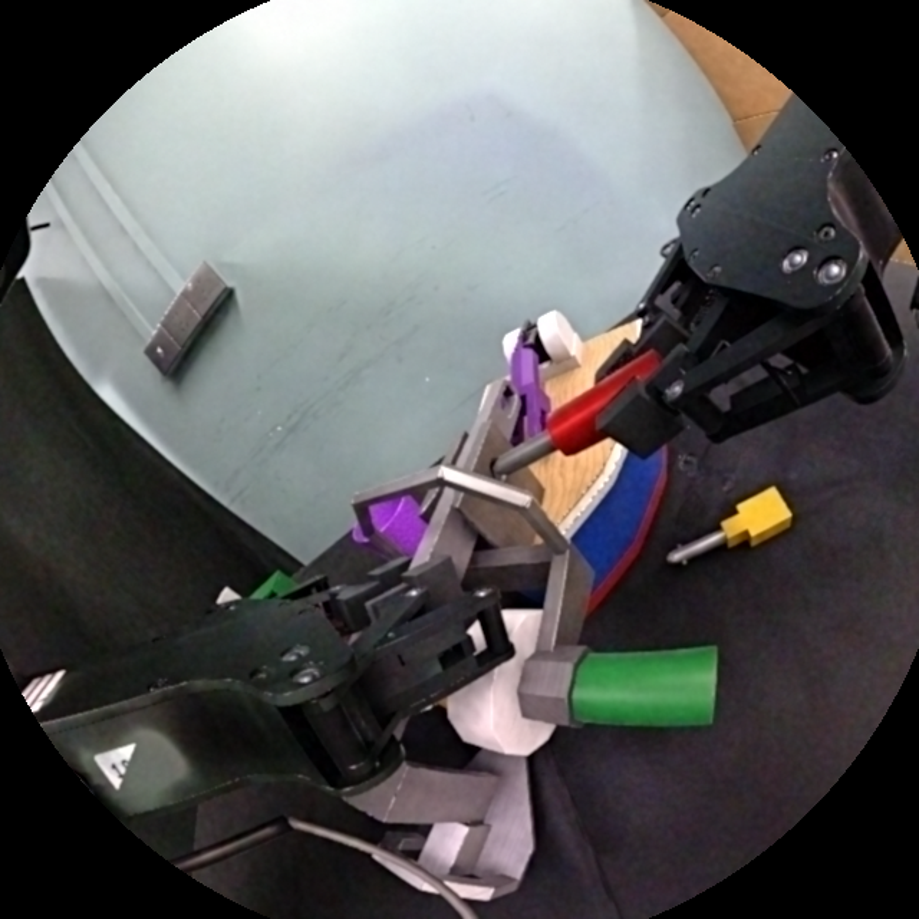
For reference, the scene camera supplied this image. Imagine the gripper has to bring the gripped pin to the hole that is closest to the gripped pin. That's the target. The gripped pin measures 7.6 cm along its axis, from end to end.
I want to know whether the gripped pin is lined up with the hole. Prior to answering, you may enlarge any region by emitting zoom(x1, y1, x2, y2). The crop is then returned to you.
zoom(410, 390, 560, 540)
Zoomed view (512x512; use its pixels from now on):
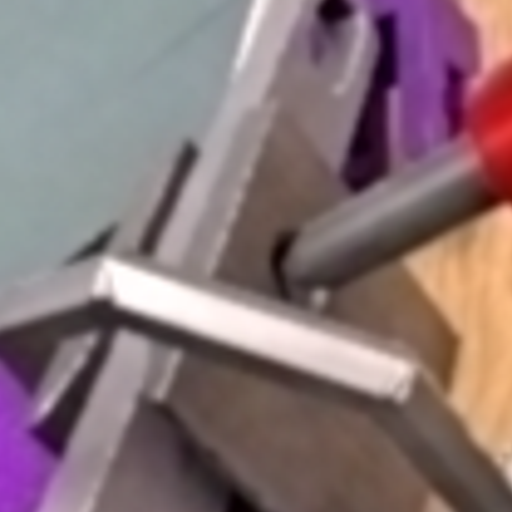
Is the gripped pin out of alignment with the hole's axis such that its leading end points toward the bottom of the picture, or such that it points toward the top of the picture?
down
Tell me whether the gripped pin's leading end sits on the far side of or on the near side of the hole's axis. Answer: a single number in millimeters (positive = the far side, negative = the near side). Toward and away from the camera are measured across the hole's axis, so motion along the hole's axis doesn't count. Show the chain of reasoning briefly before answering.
Leading end at (296, 273), hole at (298, 273)
Gap along the axis ≈ 4.1 mm
Pushed straight in, it lands at (268, 281)
Its miss has a component of 30.7 px to the near side
Scale that way ≈ 4.57 px/mm
Offset = 30.7 / 4.57 = 6.7 mm
So: -6.7
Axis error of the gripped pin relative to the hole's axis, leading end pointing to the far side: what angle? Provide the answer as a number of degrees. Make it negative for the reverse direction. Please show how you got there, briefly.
If it were straight, the gripped pin would be seen about 57° from end-on
It's seen about 50° from end-on
Its tail end leans 57 - 50 = 7° to the near side, so its leading end points to the far side
So: 7
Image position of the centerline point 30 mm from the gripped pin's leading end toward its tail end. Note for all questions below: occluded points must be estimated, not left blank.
(491, 166)
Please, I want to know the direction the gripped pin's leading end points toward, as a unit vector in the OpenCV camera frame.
[-0.60, 0.39, 0.70]
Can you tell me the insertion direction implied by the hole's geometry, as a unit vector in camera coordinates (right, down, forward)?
[-0.74, 0.24, 0.63]
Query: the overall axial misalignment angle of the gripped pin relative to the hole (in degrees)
12°
